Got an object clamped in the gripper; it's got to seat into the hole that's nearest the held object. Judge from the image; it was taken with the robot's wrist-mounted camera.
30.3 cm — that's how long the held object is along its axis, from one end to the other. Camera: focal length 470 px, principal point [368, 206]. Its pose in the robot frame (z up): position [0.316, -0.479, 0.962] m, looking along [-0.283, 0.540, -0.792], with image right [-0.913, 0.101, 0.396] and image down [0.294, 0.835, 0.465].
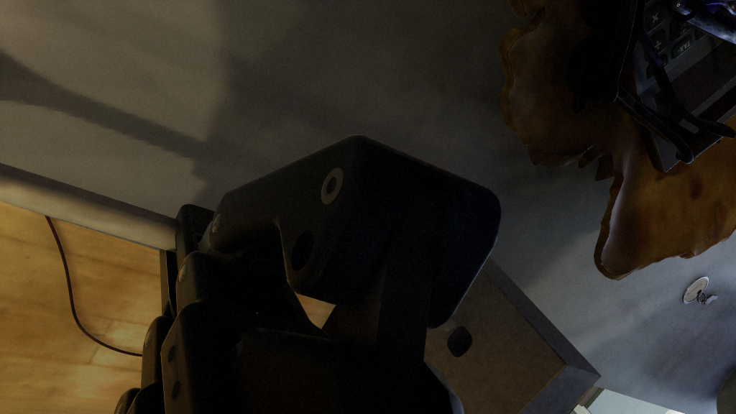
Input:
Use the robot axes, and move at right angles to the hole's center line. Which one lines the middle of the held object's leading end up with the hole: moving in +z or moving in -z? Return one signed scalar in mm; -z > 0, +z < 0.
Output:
-1.4
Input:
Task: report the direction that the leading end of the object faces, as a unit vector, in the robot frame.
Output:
[-0.76, 0.64, 0.07]
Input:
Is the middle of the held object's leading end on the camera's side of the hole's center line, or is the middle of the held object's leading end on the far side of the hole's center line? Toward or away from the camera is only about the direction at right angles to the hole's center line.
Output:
Camera's side
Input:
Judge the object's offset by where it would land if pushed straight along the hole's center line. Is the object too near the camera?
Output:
Yes
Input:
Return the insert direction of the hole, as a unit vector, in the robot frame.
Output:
[-0.73, 0.68, 0.00]
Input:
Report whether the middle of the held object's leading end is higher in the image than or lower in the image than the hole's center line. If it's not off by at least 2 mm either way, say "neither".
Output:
Higher
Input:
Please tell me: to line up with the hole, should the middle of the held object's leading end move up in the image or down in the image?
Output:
Down
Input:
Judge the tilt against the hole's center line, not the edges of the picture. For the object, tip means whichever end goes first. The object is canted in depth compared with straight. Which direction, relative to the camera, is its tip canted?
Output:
Toward the camera
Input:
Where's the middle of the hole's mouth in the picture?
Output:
[459, 341]
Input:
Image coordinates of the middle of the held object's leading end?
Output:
[451, 319]
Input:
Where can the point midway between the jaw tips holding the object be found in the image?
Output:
[203, 234]
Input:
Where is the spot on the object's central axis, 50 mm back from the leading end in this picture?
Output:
[363, 292]
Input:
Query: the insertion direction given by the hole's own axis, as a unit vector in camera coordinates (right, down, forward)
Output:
[0.74, 0.35, 0.58]
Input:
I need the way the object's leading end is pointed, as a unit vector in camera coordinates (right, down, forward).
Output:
[0.79, 0.34, 0.51]
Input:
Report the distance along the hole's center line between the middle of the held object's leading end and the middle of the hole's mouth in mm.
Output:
12.7 mm
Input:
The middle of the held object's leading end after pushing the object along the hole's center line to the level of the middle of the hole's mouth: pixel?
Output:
[468, 325]
